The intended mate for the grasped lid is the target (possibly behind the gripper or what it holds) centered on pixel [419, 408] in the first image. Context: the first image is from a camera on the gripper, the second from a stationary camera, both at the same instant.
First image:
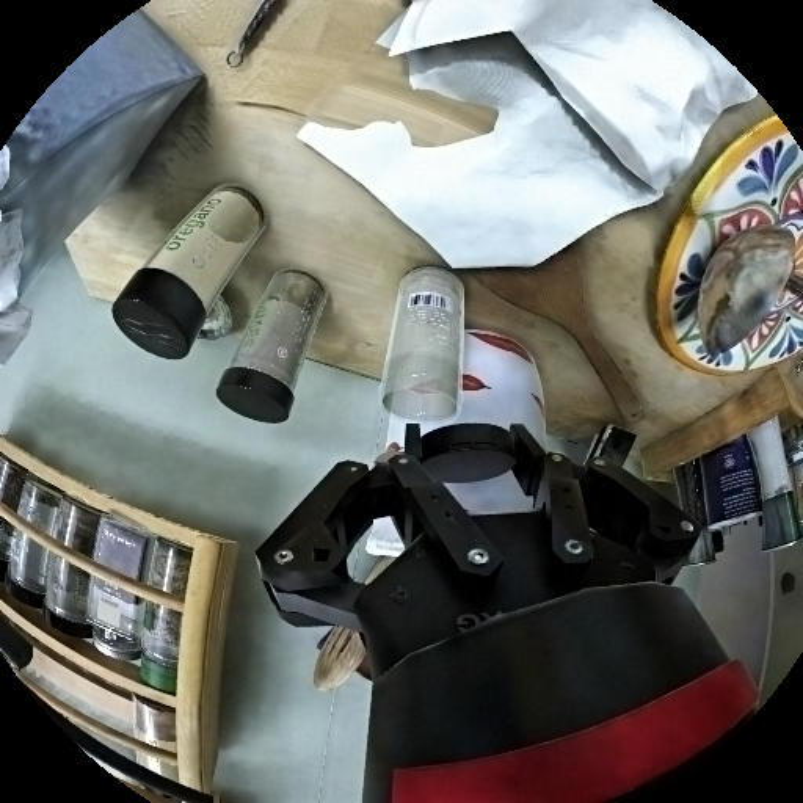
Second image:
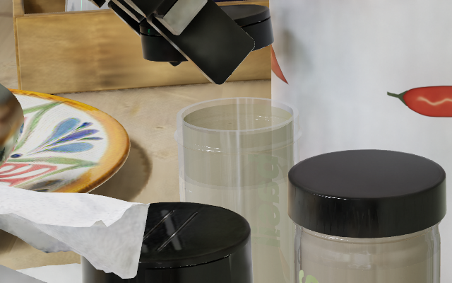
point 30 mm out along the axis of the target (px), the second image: [235, 35]
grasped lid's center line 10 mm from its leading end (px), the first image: [465, 463]
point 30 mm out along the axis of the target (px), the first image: [413, 460]
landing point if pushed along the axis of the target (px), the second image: [210, 97]
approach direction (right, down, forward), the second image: [0.03, 0.95, 0.30]
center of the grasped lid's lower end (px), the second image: [208, 48]
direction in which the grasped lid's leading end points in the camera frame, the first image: [0.01, -0.85, 0.52]
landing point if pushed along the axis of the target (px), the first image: [466, 411]
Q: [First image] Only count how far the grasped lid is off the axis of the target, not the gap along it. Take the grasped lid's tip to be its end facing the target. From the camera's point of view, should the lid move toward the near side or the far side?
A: Toward the far side.
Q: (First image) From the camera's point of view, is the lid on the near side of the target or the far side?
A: The near side.
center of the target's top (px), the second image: [237, 113]
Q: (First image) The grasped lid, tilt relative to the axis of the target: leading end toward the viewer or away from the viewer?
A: away
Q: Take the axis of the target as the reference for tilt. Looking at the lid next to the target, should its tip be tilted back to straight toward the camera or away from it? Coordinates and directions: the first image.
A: Its tip should be tilted back toward the camera.
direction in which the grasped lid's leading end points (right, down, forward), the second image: [0.12, 0.97, 0.21]
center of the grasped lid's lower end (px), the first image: [464, 445]
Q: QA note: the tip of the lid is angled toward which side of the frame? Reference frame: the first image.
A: Left
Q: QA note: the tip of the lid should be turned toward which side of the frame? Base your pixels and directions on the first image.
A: Right
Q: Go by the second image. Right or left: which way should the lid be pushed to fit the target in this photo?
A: It should be pushed to the right.
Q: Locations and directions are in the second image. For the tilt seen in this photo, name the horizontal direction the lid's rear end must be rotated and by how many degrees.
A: Right, 5°
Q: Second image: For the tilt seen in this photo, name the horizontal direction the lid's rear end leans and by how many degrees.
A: Left, 5°
